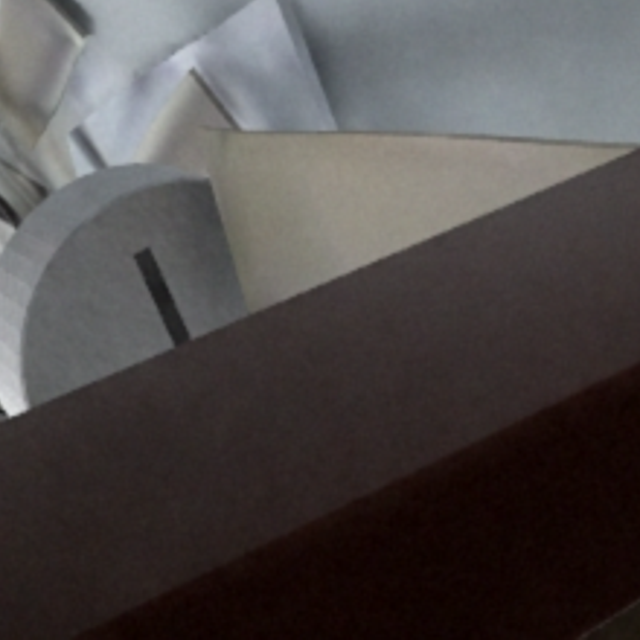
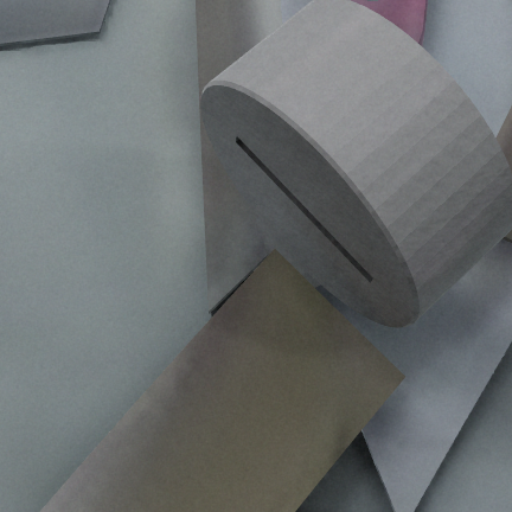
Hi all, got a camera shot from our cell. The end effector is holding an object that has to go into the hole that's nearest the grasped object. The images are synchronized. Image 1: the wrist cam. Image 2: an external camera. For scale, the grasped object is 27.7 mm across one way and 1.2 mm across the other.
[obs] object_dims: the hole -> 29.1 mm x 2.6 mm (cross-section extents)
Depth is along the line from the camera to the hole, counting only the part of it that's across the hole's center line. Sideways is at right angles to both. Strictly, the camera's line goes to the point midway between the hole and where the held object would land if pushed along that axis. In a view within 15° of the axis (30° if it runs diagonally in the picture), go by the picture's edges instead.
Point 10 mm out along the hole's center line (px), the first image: (208, 354)
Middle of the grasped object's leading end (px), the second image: (340, 310)
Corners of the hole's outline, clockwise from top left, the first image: (133, 255), (149, 246), (228, 421), (213, 431)
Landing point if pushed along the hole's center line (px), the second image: (355, 297)

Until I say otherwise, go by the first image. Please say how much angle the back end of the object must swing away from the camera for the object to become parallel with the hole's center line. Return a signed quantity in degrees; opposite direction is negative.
9

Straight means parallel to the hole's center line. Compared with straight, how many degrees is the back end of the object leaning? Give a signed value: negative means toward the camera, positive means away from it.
-9°
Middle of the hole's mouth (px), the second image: (302, 208)
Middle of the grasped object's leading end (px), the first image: (224, 218)

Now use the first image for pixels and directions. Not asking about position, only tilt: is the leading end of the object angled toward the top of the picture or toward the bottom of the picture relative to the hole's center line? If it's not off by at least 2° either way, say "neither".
neither

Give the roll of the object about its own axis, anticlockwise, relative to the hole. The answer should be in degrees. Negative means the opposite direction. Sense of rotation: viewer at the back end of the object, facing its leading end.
-9

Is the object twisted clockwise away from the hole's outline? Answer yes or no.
Yes
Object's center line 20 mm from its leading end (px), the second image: (257, 412)
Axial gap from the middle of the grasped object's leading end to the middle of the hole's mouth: 3.1 mm
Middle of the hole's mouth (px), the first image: (181, 339)
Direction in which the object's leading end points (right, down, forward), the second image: [0.60, -0.64, 0.48]

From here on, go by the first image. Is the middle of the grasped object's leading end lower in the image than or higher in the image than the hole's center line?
Higher

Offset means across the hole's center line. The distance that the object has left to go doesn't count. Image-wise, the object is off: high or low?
High
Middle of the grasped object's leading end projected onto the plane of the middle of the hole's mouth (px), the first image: (216, 215)
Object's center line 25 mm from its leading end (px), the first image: (275, 228)
